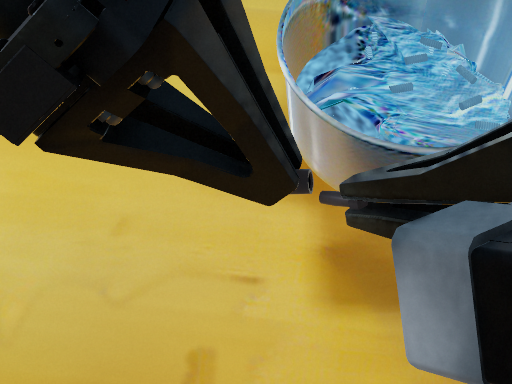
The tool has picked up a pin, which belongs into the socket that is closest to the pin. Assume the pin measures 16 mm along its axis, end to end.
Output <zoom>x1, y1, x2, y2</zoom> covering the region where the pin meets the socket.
<zoom>290, 150, 400, 260</zoom>
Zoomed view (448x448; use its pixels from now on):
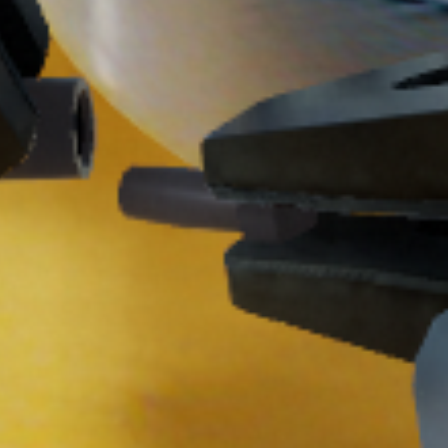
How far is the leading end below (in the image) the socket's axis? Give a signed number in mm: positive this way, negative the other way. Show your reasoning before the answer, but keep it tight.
Leading end at [133, 192], socket at [84, 128]
Gap along the axis ≈ 3.5 mm
Pushed straight in, it lands at [92, 193]
Its miss has a component of 65.5 px toward the bottom of the picture
Scale that way ≈ 12.06 px/mm
Offset = 65.5 / 12.06 = 5.4 mm
So: 5.4
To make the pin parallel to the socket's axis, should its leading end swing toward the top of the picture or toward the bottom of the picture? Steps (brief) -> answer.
Leading end at [133, 192]
10 mm back along its center line: [234, 203]
If it were straight, that would be at [252, 189]
The difference has a component of 12.9 px toward the bottom of the picture
At about 12.23 px/mm, that's 12.9 / 12.23 = 1.1 mm
Its back end leans asin(1.1 / 10) = 6° that way, so its leading end points toward the top of the picture
So: down
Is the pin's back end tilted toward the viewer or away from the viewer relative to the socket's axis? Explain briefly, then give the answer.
If it were straight, the pin would be seen about 77° from end-on
It's seen about 55° from end-on
Its back end leans 77 - 55 = 22° toward the viewer, so its leading end points away from the viewer
So: toward
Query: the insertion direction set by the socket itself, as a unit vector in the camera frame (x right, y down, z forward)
[-0.96, 0.03, 0.29]
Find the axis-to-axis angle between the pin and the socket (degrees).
23
